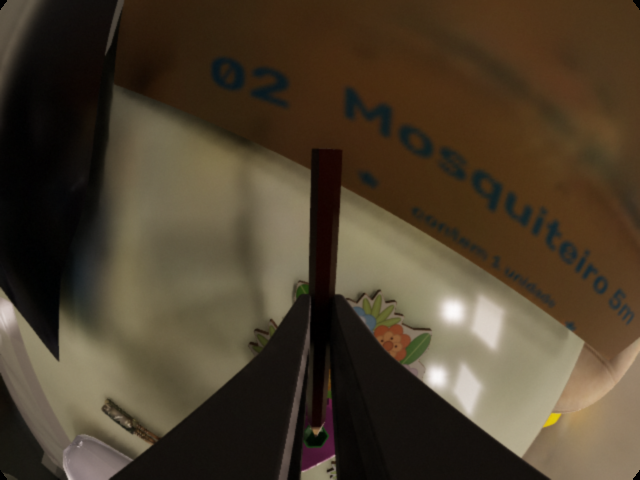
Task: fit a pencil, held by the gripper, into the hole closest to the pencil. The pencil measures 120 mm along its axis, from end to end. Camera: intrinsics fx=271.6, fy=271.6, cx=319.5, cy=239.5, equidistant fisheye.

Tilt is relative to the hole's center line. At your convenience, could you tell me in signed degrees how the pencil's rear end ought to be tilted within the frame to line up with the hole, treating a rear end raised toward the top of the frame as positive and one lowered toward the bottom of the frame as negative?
-24°
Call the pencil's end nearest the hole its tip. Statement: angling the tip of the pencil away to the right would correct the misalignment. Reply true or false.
true
